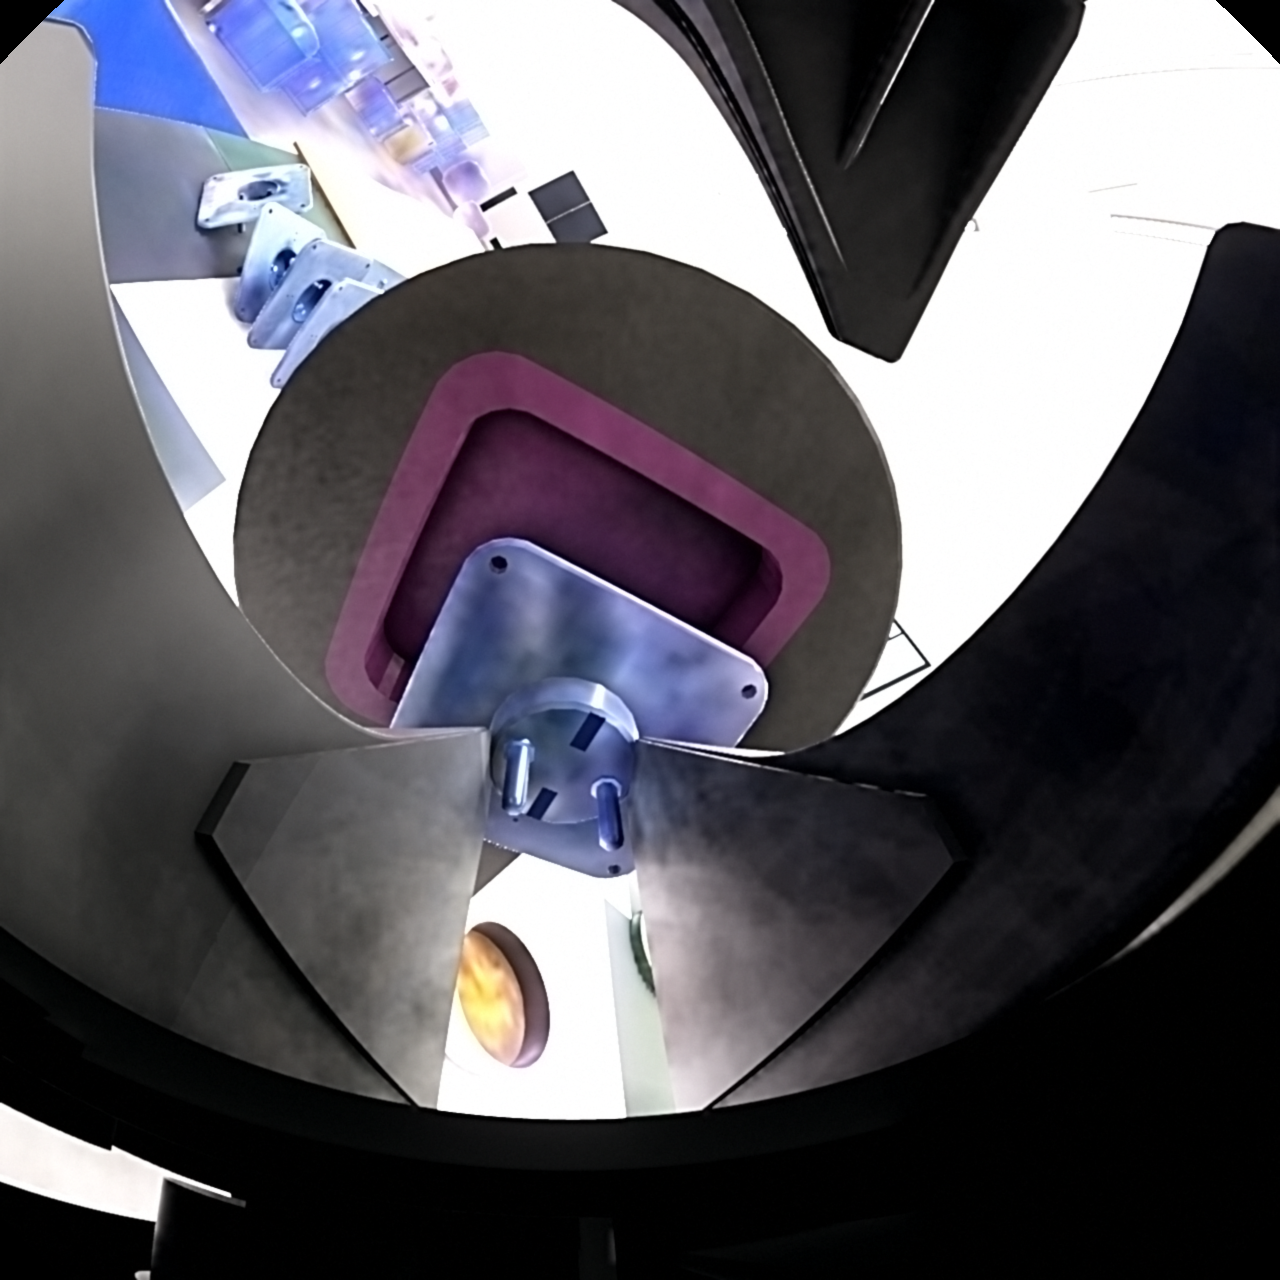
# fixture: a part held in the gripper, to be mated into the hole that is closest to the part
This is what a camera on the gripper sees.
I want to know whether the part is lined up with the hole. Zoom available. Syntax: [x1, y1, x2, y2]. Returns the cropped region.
[320, 260, 1070, 1010]
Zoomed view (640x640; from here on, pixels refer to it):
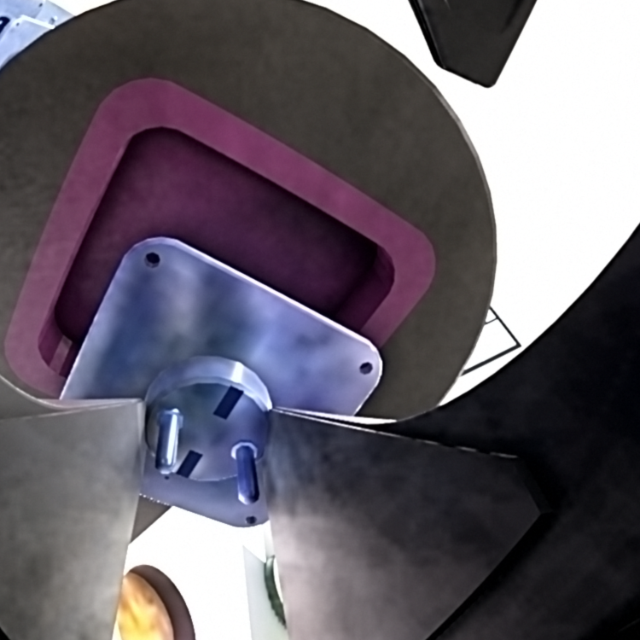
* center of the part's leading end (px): (207, 405)
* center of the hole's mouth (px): (207, 315)
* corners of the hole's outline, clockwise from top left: (140, 110), (410, 265), (258, 455), (29, 361)
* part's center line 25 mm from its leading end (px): (208, 473)
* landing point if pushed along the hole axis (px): (208, 385)
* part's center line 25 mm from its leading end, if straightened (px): (206, 484)

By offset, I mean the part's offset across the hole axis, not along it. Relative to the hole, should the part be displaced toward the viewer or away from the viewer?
Toward the viewer

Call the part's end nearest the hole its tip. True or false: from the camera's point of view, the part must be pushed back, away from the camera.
False

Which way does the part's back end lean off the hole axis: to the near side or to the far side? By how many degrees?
near side, 7.3 deg

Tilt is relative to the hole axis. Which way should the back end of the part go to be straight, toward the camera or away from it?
Away from the camera, by 7.3°.

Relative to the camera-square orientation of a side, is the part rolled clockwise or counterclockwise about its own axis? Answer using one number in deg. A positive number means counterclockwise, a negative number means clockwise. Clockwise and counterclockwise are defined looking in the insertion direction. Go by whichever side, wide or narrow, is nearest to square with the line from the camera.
-27.4
